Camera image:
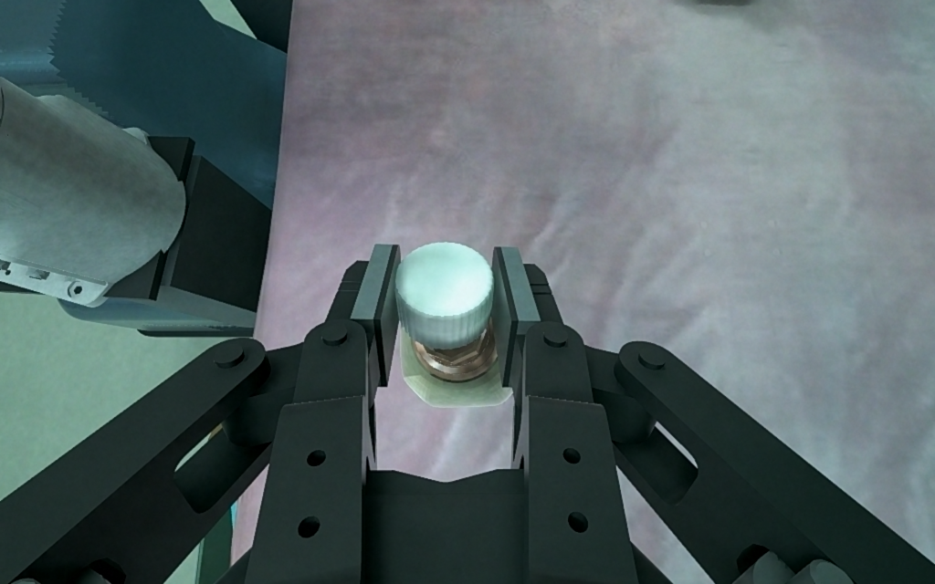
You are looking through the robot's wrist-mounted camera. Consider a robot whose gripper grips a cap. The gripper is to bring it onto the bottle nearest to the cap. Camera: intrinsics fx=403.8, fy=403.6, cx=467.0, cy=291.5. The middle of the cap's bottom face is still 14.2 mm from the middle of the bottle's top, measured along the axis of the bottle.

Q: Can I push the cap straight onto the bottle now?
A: No. Swing the cap's top 6 degrees to the left and 25 degrees toward the bottom of the picture, pivoting on its leading end. Shift the cap 3.4 mm toward the bottom of the picture. Then slide it straight on.
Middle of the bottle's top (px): [450, 327]
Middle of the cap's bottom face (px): [445, 309]
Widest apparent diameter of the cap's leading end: 93 px
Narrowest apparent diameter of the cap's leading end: 75 px
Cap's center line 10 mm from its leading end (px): [444, 289]
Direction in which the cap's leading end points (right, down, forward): [-0.03, 0.62, 0.79]
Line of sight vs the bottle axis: 11 degrees
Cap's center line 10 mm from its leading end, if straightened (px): [440, 303]
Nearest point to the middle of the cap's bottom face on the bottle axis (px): [445, 320]
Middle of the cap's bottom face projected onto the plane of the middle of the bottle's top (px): [450, 317]
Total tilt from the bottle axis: 26 degrees
